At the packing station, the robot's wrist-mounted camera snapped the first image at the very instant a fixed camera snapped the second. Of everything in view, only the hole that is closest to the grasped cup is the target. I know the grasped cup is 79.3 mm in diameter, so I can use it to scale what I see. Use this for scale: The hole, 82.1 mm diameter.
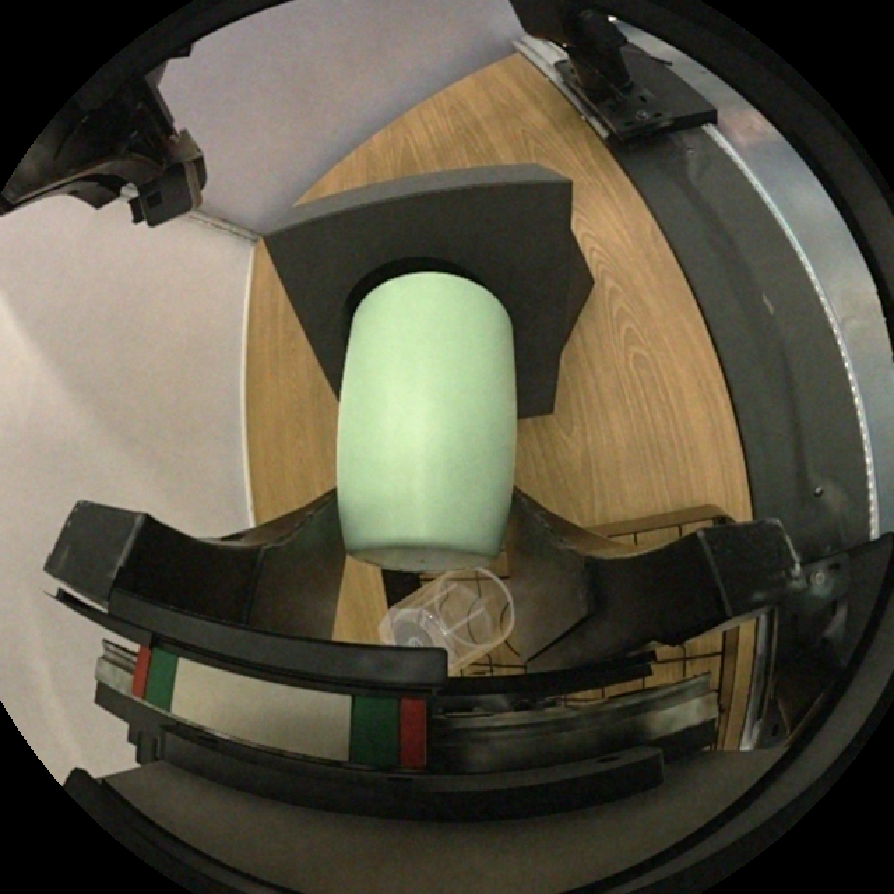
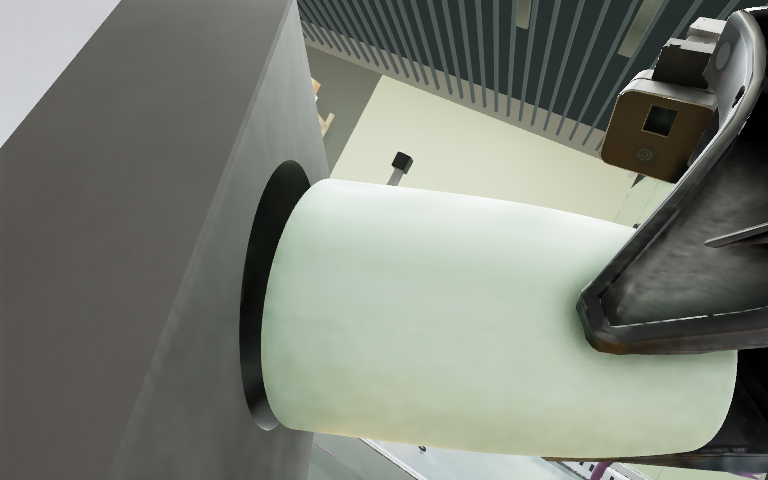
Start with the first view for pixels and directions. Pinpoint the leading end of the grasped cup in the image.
(431, 339)
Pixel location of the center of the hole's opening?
(419, 330)
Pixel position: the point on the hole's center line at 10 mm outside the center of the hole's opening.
(419, 341)
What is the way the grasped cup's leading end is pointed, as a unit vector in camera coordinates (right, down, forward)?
[0.01, -0.88, 0.48]
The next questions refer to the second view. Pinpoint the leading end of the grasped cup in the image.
(322, 298)
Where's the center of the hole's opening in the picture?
(290, 289)
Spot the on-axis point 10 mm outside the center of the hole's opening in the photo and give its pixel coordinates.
(321, 290)
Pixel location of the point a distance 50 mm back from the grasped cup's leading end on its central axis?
(477, 318)
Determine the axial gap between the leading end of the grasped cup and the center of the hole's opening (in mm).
9.5 mm
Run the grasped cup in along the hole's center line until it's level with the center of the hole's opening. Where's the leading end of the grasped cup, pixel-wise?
(294, 297)
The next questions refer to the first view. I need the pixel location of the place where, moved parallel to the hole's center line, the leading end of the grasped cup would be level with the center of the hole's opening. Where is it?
(430, 328)
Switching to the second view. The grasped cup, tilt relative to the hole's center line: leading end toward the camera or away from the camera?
away
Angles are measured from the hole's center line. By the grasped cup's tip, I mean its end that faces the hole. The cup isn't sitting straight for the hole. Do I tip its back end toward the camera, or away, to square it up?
Away
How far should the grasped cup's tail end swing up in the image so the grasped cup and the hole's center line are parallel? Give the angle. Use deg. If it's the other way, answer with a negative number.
3.7
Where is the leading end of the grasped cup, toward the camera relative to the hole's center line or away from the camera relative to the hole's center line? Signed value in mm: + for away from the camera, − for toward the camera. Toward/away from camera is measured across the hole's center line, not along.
5.2
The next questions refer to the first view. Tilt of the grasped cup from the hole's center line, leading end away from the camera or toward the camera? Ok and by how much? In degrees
toward, 8.4 degrees
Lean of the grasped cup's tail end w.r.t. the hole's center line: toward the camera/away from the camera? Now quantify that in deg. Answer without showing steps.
away, 8.4 degrees
